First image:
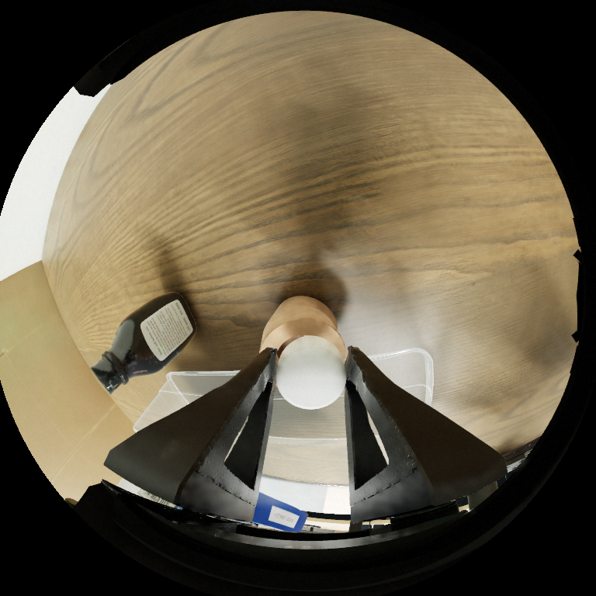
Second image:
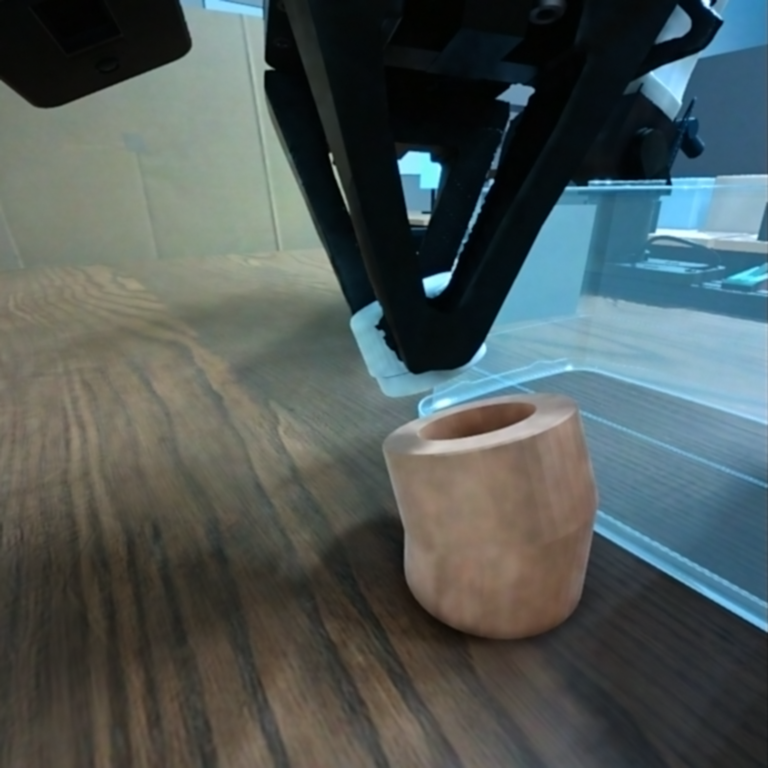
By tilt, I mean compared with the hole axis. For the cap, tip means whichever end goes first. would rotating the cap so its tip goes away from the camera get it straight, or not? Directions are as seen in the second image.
no

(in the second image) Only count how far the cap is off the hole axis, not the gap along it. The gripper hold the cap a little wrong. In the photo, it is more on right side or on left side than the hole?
Left side

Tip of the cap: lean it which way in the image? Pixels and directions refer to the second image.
Left

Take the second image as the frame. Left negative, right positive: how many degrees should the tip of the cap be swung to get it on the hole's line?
-9°
